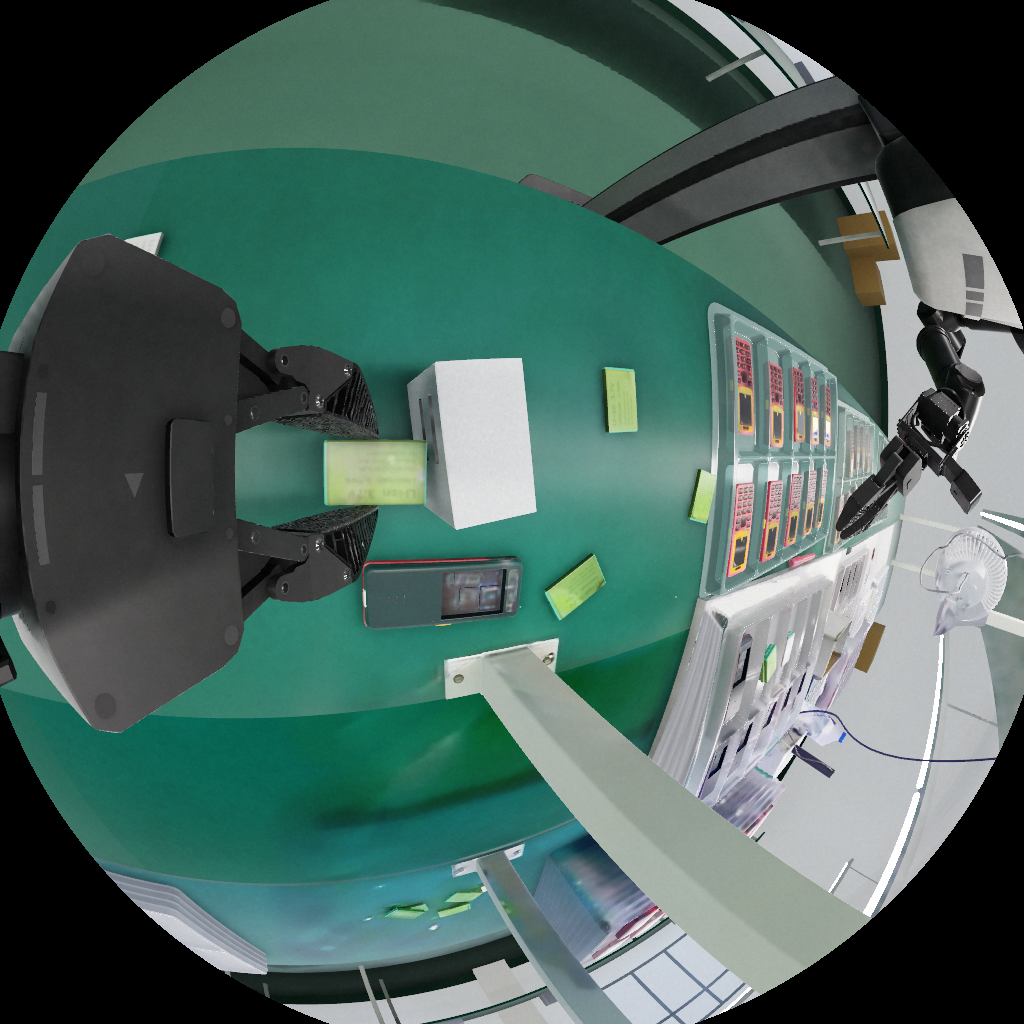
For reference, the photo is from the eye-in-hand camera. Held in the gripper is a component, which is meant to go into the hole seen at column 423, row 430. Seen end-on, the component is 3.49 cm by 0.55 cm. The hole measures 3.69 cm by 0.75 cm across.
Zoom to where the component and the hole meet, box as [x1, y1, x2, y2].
[220, 360, 490, 630]
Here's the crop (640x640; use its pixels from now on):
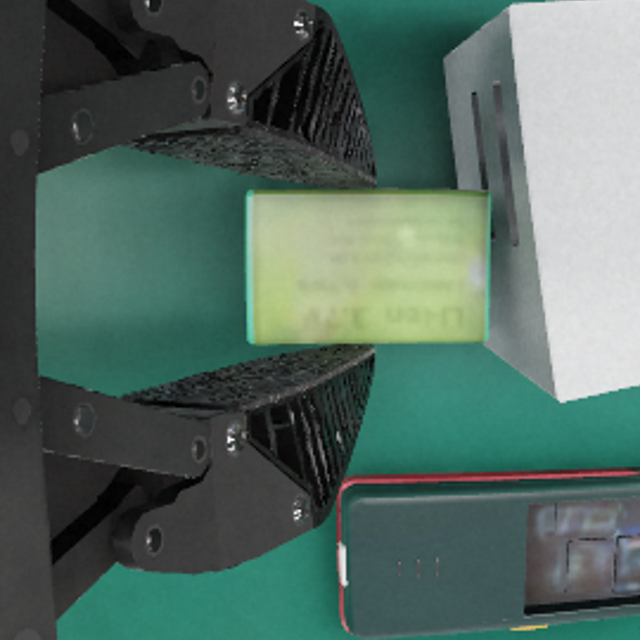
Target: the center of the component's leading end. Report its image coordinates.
(489, 266)
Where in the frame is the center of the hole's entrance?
(482, 166)
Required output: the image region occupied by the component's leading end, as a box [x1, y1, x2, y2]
[486, 189, 492, 343]
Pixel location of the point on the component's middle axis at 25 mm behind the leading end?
(380, 266)
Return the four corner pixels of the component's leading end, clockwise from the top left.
(490, 189), (492, 190), (489, 343), (486, 339)
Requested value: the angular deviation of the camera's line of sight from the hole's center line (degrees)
77
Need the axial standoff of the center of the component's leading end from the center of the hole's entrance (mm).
4.6
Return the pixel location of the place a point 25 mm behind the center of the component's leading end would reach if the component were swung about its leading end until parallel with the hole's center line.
(382, 285)
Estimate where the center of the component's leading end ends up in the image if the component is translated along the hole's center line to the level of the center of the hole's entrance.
(508, 263)
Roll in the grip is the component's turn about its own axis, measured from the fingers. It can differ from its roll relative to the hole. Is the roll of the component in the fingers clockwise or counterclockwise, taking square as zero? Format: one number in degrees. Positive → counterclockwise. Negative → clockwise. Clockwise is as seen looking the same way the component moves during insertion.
-5
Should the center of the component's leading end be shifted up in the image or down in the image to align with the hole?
up
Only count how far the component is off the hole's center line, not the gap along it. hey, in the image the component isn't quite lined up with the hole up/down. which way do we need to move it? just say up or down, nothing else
up
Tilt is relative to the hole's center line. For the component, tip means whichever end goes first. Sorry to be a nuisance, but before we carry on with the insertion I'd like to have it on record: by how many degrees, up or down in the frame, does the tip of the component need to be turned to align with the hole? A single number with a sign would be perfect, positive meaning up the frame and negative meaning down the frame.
+10°
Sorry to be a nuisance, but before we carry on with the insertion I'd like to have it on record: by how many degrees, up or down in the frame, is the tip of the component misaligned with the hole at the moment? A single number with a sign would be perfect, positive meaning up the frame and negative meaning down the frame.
-10°
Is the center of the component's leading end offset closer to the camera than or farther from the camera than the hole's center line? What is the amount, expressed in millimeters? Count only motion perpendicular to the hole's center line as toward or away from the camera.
Can't tell exactly from this view: somewhere between 20.0 mm closer and 9.0 mm closer. I'd look again from closer, or from another side.
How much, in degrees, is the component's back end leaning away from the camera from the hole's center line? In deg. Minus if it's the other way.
7
